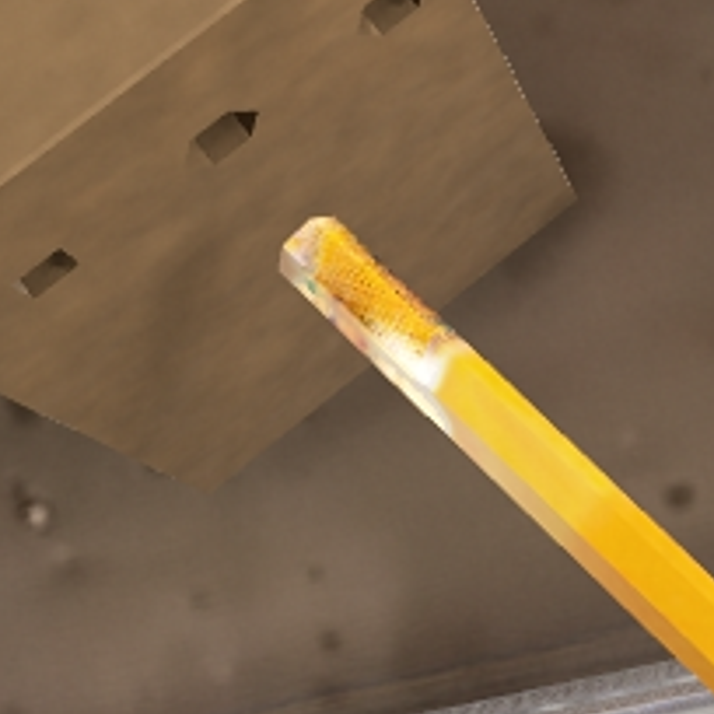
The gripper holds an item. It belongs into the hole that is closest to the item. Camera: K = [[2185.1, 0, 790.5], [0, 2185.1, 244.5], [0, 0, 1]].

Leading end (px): [306, 243]
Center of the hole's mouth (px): [221, 139]
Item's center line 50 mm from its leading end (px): [632, 558]
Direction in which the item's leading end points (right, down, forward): [-0.72, -0.64, 0.26]
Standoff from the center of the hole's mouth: 14.8 mm
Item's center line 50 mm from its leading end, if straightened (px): [593, 602]
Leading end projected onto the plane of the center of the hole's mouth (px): [226, 143]
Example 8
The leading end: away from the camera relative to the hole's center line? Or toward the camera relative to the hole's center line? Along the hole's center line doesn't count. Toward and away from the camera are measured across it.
Away
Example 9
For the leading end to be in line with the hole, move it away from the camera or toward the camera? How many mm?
Toward, 1.8 mm
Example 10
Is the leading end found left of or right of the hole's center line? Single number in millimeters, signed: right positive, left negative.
+0.1
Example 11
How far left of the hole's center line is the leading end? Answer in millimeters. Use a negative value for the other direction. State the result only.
-0.1
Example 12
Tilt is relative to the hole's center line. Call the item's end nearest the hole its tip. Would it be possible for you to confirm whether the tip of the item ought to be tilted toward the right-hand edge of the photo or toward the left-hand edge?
It ought to be tilted toward the right-hand edge.
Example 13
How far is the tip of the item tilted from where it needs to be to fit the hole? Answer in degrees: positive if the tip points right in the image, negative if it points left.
-6.7°
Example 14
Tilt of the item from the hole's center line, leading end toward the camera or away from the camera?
Away
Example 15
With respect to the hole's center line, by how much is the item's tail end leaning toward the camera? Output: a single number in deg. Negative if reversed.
+3.3
